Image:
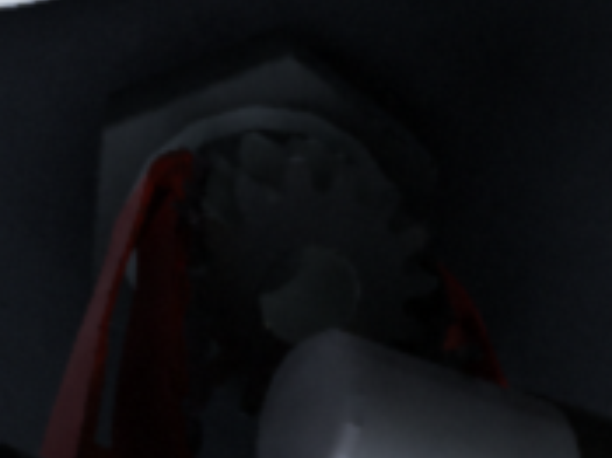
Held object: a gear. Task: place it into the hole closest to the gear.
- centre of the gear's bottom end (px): (261, 252)
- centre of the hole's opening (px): (261, 241)
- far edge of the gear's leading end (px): (293, 358)
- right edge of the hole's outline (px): (375, 212)
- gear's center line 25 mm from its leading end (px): (309, 295)
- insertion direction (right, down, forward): [-0.29, -0.28, 0.92]
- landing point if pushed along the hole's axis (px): (256, 231)
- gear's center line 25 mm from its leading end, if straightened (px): (280, 325)
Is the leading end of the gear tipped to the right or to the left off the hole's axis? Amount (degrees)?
left, 12°
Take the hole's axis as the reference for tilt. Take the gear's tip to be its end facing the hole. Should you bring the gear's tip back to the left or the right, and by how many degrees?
The right, 12°
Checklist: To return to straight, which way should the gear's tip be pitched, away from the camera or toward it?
The tip should be pitched 8° toward the camera.
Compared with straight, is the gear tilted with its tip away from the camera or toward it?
It's tilted with its tip away from the camera.
